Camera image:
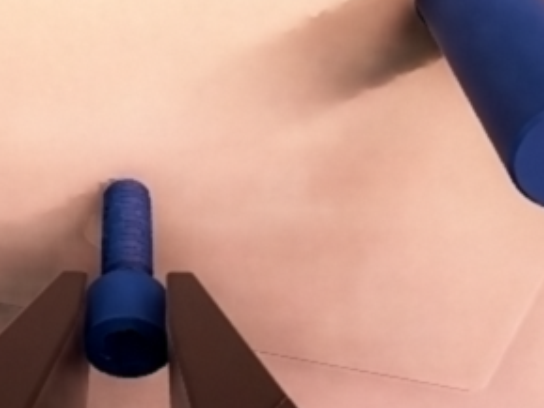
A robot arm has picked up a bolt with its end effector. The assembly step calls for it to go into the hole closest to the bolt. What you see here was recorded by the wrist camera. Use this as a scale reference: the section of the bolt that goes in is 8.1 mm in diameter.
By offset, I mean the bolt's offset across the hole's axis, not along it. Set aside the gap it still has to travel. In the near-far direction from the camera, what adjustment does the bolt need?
Move it farther from the camera.

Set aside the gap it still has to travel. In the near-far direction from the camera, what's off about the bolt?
It's too near the camera.

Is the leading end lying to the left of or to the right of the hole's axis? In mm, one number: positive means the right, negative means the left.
3

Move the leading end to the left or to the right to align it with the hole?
Left

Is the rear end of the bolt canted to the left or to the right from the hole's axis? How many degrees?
Right, 1°

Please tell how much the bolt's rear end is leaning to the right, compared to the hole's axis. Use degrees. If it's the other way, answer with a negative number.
1

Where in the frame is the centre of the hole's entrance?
(110, 229)

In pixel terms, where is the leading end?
(127, 197)

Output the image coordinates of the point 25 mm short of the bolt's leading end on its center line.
(127, 327)

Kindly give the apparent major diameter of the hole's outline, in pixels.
51 px

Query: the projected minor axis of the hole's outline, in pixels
39 px

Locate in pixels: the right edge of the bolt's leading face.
(151, 198)

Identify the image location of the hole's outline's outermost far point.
(110, 249)

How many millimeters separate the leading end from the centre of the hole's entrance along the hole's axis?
1 mm

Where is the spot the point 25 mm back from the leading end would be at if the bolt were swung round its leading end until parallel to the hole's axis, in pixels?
(123, 325)

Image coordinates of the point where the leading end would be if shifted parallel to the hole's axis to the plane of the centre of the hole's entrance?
(127, 191)
